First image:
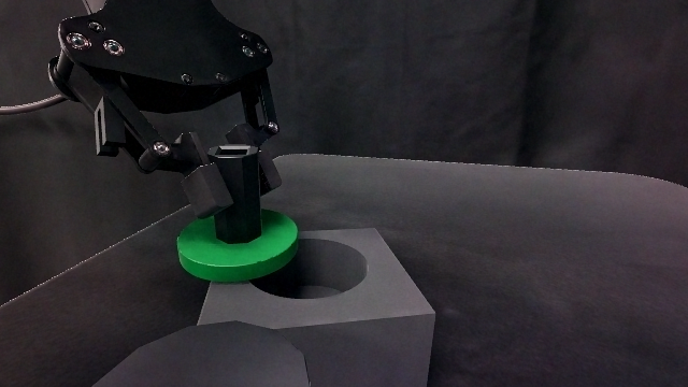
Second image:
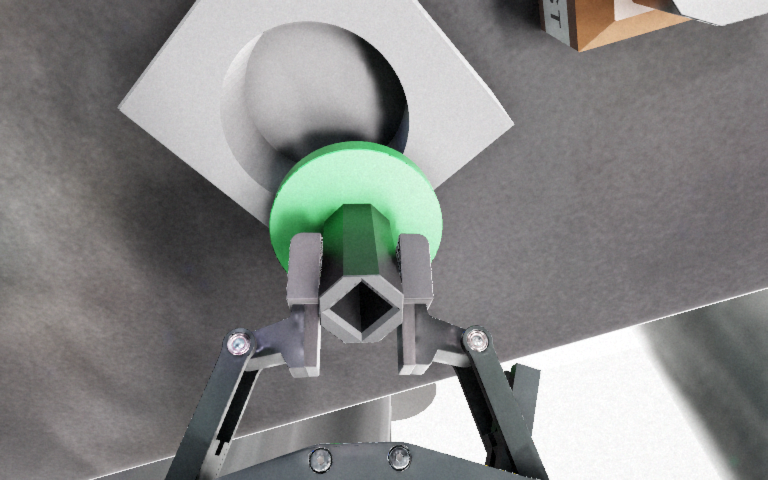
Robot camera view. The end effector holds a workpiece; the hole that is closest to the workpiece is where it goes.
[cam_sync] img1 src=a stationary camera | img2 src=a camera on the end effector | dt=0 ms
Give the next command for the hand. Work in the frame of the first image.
Tilt the workpiece's rear end 6° away from the camera, pivoting on its leading end. Move the workpiece 3.05 cm right and 1.37 cm towards the camera. Then guide it straight in.
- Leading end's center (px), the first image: (241, 247)
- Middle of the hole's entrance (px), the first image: (307, 263)
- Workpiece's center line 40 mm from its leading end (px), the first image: (234, 167)
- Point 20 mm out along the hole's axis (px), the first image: (307, 223)
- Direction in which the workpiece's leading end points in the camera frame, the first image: [-0.05, 0.92, 0.39]
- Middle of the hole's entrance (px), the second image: (315, 123)
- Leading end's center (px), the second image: (356, 221)
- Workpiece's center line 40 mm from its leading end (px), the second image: (360, 291)
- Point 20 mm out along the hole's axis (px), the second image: (305, 149)
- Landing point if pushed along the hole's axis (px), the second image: (357, 215)
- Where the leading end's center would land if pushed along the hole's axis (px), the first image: (241, 254)
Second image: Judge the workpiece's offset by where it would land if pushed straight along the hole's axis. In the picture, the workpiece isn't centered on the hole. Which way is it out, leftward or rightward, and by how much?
Rightward, 18.8 mm
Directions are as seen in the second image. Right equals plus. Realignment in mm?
-18.8 mm
